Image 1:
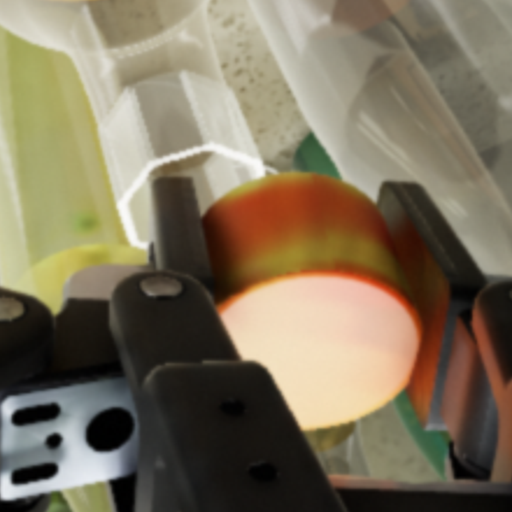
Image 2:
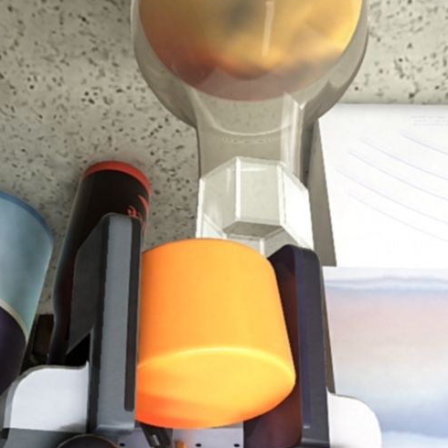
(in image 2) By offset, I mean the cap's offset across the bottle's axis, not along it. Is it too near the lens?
Yes

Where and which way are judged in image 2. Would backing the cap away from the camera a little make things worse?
No

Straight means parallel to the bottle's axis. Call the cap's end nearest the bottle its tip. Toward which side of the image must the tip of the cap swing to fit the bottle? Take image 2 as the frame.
Right

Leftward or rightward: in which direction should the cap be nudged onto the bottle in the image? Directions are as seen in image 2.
Rightward

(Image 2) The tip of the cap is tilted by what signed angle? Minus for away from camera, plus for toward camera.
+9.9°

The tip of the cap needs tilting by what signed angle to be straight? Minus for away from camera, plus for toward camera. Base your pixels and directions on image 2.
-9.9°

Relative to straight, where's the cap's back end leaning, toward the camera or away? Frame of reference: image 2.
It's leaning away from the camera.
